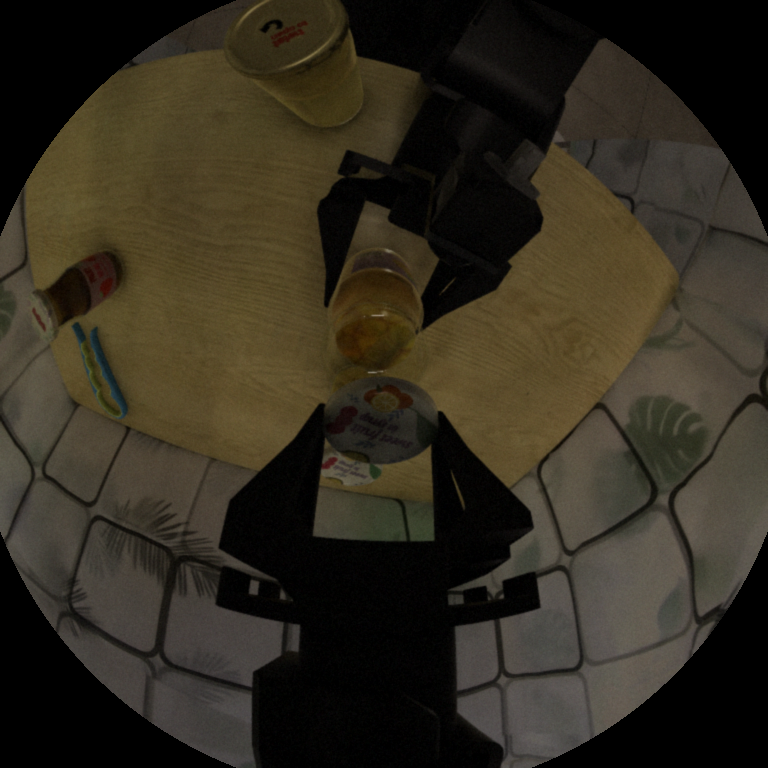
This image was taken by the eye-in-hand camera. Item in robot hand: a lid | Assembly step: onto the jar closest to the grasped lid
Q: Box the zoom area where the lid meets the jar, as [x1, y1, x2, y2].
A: [240, 240, 510, 510]
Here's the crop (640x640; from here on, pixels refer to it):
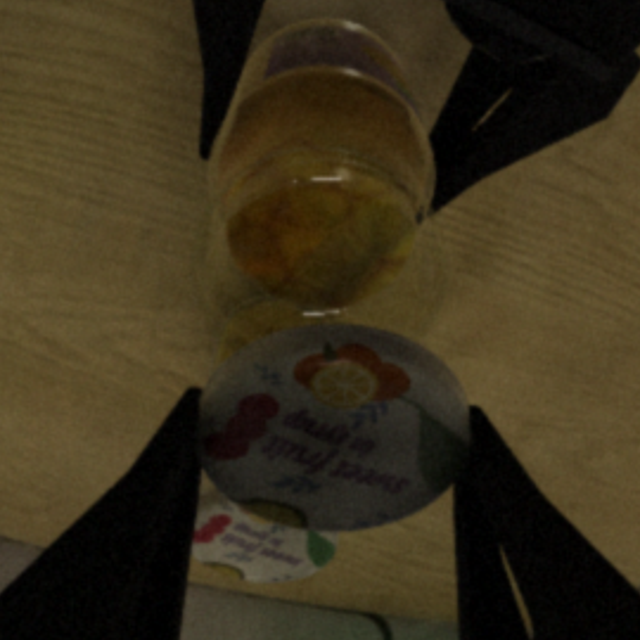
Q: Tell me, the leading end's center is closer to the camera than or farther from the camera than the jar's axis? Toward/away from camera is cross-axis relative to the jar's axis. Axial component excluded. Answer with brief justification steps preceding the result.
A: Leading end at x=333, y=428, jar at x=318, y=290
Gap along the axis ≈ 13.9 mm
Pushed straight on, it lands at x=332, y=384
Its miss has a component of 94.4 px farther from the camera
Scale that way ≈ 3.51 px/mm
Offset = 94.4 / 3.51 = 26.9 mm
So: Farther
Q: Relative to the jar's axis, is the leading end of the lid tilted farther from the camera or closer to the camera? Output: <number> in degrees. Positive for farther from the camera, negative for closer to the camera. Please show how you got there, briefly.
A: If it were straight, the lid would be seen about 47° from end-on
It's seen about 47° from end-on
Its back end leans 47 - 47 = 0°
So: 0
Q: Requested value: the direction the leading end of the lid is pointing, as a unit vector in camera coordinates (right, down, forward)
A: [-0.01, -0.64, 0.77]
